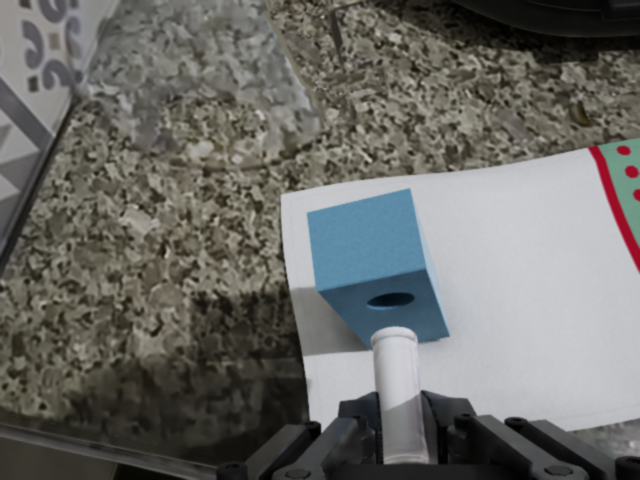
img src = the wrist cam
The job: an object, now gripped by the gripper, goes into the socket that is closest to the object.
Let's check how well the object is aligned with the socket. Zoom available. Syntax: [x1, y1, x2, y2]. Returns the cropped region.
[210, 230, 460, 480]
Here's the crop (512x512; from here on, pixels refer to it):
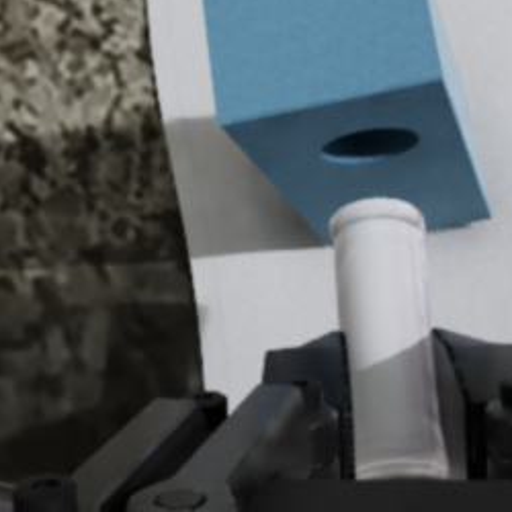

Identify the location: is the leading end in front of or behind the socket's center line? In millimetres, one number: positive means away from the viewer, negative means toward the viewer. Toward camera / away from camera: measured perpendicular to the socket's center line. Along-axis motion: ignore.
6.2

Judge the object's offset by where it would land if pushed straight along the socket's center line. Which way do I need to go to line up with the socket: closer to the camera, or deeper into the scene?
Closer to the camera.

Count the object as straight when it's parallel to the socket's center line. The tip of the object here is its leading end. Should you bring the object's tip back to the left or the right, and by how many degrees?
The left, 4°

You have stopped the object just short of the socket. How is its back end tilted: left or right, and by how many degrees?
Left, 4°

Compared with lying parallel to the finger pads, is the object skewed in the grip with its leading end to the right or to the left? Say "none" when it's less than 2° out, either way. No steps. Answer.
none

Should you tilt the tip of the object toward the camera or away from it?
toward
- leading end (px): [375, 219]
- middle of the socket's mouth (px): [369, 146]
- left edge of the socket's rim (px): [320, 154]
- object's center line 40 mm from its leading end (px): [394, 423]
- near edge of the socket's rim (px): [366, 129]
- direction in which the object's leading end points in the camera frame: [-0.01, -0.79, 0.61]
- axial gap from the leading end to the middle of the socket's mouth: 13.0 mm
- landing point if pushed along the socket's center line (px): [365, 156]
